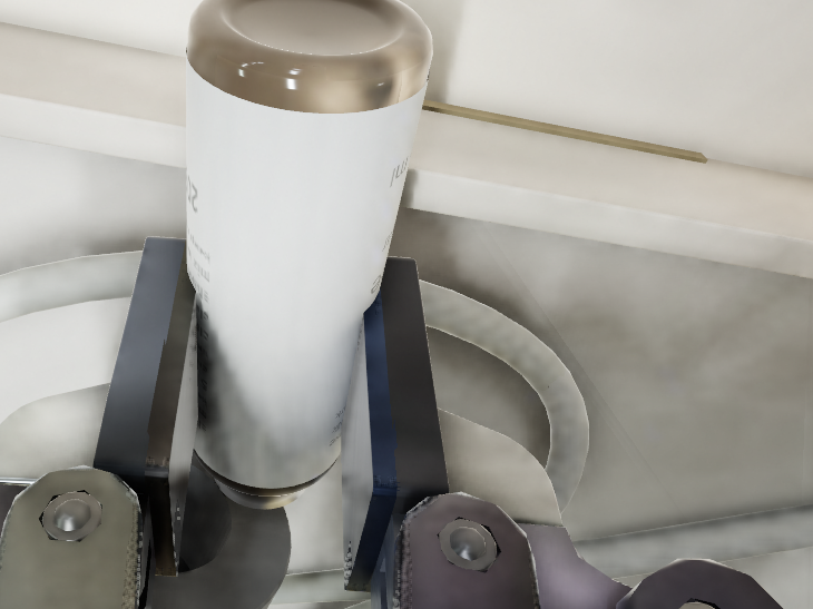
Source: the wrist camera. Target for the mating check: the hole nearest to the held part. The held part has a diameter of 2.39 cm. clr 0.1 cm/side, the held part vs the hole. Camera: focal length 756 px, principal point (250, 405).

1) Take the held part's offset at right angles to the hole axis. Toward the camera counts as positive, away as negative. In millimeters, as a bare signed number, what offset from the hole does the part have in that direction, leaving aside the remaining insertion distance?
-6

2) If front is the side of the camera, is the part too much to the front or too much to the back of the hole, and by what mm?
Too much to the back, 6 mm.

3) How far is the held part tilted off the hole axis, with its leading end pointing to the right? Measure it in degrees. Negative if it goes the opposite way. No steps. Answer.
12

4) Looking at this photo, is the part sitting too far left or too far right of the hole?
It's sitting too far right.

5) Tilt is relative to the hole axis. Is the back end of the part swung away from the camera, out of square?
No

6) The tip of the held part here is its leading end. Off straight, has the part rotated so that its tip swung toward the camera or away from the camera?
Away from the camera

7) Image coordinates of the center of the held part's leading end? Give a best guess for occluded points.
(261, 468)

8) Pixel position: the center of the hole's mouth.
(157, 508)

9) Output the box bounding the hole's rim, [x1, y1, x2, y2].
[78, 451, 231, 573]

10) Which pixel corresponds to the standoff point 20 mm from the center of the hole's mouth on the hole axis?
(188, 422)

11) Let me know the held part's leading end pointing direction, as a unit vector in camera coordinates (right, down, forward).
[-0.06, 0.67, 0.74]

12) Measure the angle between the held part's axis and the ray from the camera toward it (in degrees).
38 degrees

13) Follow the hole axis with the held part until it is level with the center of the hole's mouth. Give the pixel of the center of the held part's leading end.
(239, 514)

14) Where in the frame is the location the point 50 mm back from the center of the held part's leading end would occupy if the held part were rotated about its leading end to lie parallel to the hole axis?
(392, 192)

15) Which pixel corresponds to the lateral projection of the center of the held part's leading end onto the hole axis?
(174, 459)
